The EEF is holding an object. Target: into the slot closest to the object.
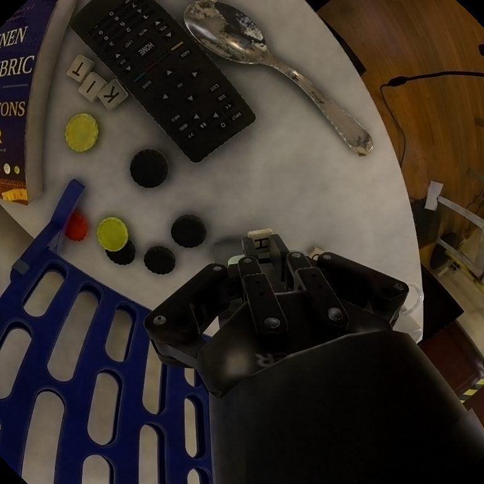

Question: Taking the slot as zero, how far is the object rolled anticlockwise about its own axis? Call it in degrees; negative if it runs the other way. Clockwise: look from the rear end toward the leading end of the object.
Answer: 8.7
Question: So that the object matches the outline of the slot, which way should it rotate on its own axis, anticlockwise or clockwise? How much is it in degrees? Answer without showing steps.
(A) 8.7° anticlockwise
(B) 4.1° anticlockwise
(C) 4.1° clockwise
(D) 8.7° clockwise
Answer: D
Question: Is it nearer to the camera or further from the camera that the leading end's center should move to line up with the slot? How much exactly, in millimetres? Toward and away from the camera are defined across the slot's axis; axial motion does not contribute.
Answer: 1.7 mm further
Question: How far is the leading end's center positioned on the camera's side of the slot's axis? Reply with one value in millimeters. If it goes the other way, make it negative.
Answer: 1.7
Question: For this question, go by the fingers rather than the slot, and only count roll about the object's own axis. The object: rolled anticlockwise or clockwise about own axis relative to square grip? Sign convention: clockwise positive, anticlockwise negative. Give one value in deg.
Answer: -10.3
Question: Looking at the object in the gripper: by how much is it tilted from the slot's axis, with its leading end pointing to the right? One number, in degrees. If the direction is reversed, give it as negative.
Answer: 1.3
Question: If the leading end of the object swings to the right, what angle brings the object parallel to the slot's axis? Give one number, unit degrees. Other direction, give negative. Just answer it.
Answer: -1.3
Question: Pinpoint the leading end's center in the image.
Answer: [260, 252]
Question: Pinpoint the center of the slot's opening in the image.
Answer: [260, 261]
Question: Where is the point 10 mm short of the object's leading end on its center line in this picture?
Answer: [260, 241]
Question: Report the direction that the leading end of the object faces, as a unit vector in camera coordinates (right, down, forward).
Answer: [0.03, 0.87, 0.49]
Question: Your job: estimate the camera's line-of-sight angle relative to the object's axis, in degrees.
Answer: 57.7
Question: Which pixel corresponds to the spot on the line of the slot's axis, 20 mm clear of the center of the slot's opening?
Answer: [261, 241]
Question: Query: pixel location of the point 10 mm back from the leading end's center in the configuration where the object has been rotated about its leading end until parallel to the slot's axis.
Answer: [260, 242]
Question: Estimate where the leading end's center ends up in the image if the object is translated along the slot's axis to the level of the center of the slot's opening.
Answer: [259, 262]
